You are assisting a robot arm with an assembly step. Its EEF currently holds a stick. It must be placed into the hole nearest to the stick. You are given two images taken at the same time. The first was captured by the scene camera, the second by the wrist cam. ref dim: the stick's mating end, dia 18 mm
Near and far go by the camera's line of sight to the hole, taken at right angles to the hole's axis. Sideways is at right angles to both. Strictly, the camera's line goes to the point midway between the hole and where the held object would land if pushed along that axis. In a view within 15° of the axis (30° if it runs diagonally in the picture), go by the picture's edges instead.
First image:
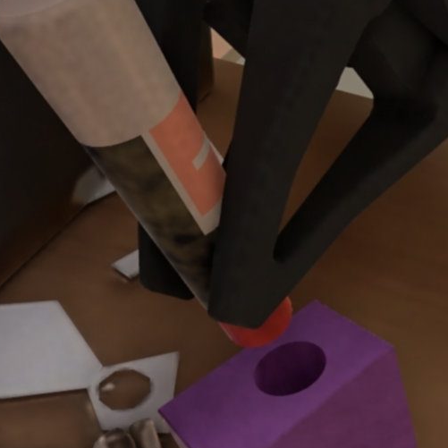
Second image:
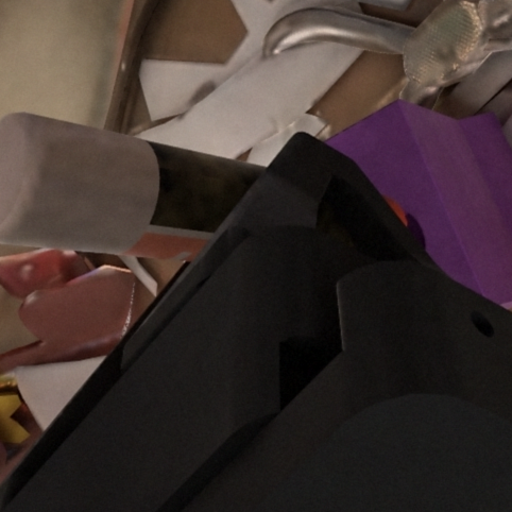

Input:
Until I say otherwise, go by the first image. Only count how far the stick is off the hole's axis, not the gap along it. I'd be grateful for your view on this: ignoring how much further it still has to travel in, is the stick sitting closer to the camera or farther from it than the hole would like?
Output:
farther

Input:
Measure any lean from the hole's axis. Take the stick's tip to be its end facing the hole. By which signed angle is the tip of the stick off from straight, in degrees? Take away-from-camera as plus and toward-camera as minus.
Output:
+14.4°

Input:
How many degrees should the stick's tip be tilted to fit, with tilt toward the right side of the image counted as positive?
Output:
-6.6°

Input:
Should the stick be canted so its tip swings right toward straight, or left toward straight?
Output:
Left

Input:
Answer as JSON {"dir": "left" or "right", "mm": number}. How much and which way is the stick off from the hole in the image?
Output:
{"dir": "left", "mm": 2.4}
